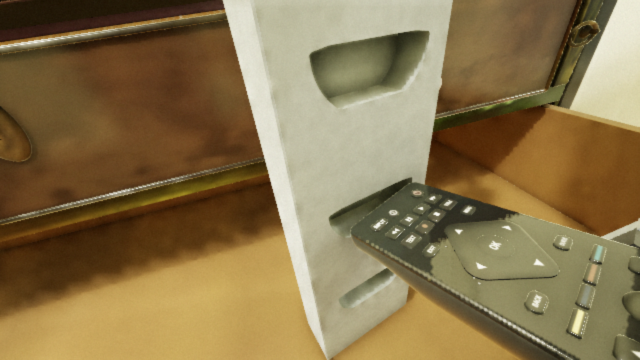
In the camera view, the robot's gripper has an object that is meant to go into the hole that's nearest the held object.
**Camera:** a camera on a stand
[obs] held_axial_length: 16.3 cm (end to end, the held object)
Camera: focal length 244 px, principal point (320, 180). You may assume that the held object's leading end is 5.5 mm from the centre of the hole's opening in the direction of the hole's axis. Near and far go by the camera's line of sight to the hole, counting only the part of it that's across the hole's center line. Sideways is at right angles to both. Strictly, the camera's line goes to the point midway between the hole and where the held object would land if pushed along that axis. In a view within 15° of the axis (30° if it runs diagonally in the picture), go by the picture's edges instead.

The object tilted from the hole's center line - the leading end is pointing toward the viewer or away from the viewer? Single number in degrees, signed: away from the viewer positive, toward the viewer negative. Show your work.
If it were straight, the object would be seen about 57° from end-on
It's seen about 60° from end-on
Its back end leans 60 - 57 = 3° away from the viewer, so its leading end points toward the viewer
=> -3

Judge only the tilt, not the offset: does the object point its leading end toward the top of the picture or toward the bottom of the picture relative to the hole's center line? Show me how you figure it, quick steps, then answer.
Leading end at (383, 216)
50 mm back along its center line: (488, 264)
If it were straight, that would be at (472, 287)
The difference has a component of 28.4 px toward the top of the picture
At about 2.57 px/mm, that's 28.4 / 2.57 = 11.1 mm
Its back end leans asin(11.1 / 50) = 13° that way, so its leading end points toward the bottom of the picture
=> down
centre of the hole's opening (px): (373, 209)
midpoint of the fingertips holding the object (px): (591, 336)
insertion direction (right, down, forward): [-0.49, -0.43, 0.75]
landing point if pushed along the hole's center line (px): (376, 211)
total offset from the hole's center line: 3.1 mm
